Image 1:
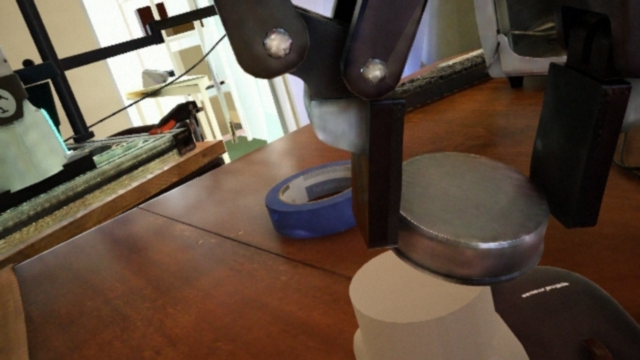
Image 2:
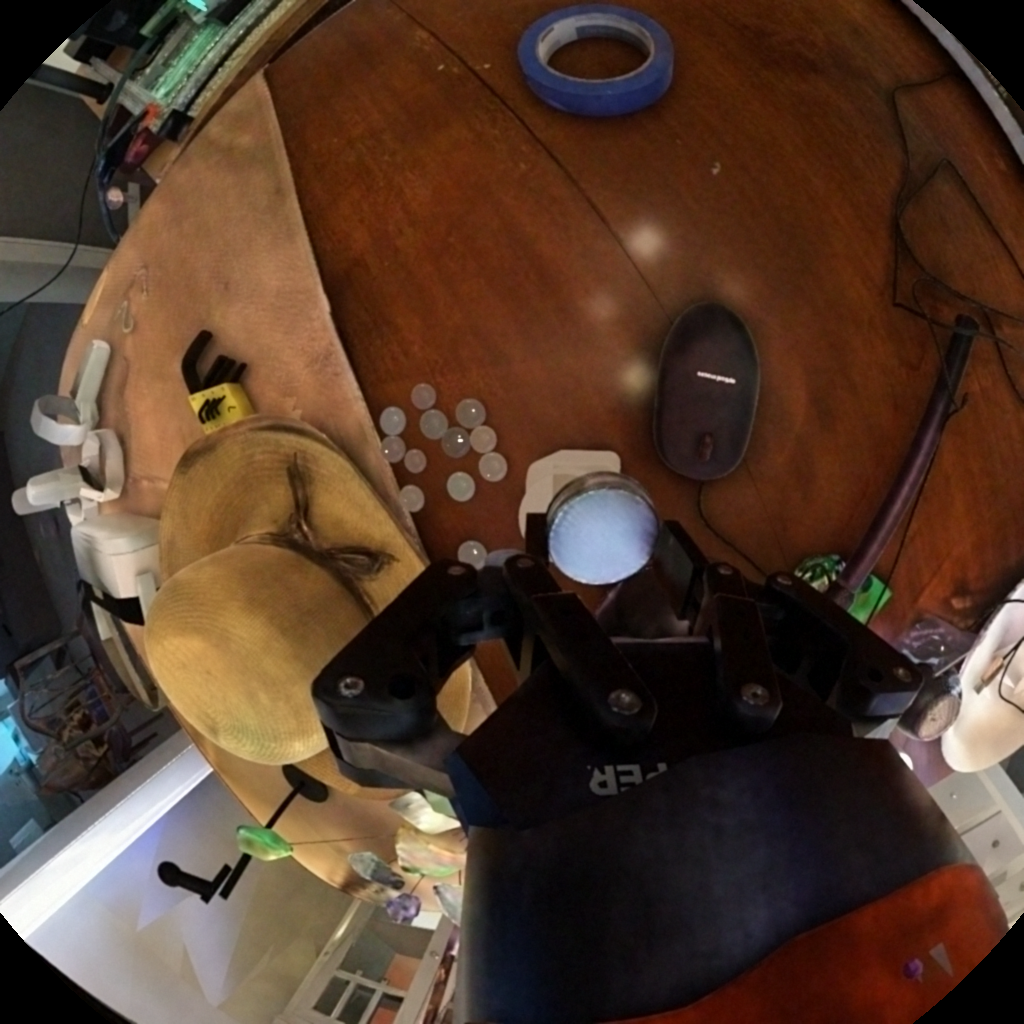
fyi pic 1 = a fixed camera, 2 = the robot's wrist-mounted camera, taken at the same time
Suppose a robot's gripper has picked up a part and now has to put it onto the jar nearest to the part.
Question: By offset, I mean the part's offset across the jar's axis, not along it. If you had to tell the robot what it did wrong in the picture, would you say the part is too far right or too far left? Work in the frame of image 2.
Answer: I'd say it's too far right.
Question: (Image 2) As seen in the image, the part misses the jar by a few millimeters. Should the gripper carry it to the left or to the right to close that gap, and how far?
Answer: To the left, 15 mm
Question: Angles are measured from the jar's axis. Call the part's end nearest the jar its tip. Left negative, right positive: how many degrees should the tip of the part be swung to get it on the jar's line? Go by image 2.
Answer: 12.2°
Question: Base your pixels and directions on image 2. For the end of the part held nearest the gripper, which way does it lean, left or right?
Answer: right
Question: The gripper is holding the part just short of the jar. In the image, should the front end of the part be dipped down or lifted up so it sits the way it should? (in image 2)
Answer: down
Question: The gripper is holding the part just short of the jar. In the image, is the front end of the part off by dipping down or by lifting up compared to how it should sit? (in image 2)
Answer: up
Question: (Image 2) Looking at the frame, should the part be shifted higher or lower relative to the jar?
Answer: Lower
